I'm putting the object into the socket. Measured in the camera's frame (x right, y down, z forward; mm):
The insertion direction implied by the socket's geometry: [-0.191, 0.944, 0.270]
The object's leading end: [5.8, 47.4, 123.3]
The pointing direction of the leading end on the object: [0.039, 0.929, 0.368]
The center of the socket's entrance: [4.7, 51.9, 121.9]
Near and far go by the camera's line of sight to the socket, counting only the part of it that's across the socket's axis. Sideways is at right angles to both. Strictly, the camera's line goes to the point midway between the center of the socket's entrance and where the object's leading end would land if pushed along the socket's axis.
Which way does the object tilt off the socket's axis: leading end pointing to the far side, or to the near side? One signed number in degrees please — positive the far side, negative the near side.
8

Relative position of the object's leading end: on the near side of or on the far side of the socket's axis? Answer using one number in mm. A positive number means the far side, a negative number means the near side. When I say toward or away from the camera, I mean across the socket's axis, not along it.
2.6

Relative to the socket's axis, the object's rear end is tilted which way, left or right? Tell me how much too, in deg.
12° left
